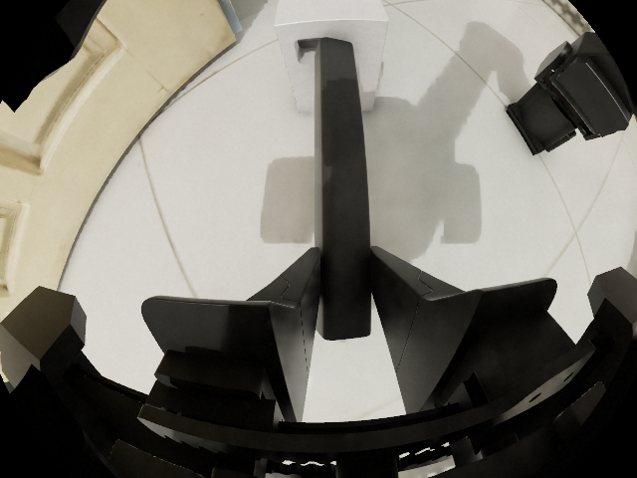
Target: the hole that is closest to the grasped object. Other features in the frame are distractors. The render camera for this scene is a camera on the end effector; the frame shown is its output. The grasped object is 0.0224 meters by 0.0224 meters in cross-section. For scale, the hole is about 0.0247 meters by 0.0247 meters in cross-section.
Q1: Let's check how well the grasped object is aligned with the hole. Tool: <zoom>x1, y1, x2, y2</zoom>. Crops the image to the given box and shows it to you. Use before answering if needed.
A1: <zoom>240, 0, 390, 150</zoom>
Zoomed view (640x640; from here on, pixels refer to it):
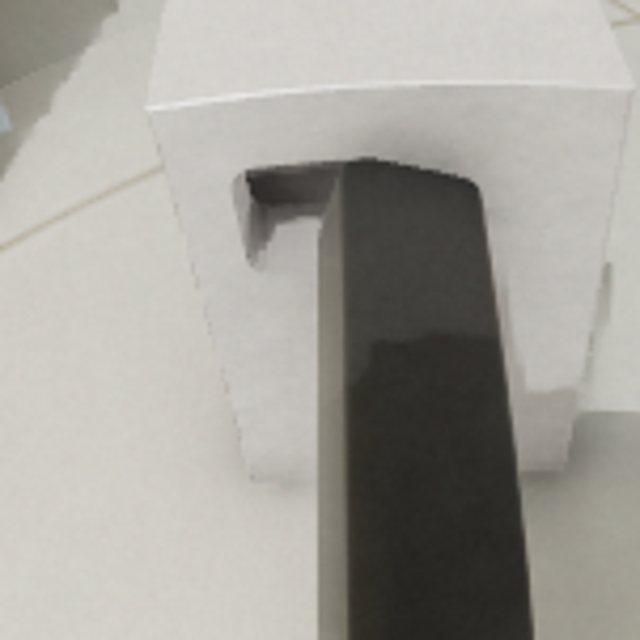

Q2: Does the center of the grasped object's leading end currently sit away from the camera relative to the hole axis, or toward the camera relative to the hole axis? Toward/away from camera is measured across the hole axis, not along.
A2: toward

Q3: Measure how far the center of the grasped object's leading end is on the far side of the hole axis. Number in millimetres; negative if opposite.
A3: -2
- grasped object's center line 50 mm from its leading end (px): x=411, y=439
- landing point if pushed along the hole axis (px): x=396, y=204
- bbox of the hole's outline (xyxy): [226, 157, 394, 276]
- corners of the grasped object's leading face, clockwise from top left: x=344, y=151, x=488, y=180, x=443, y=274, x=312, y=251

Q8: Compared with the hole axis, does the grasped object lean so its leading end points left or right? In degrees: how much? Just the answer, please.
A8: right, 1°

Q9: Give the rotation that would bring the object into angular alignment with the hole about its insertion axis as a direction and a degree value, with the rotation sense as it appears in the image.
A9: anticlockwise 18 deg

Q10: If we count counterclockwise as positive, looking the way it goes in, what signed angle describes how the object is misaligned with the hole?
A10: -18°
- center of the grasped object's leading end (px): x=397, y=215
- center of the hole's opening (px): x=314, y=218
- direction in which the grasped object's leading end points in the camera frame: [-0.01, -0.99, 0.11]
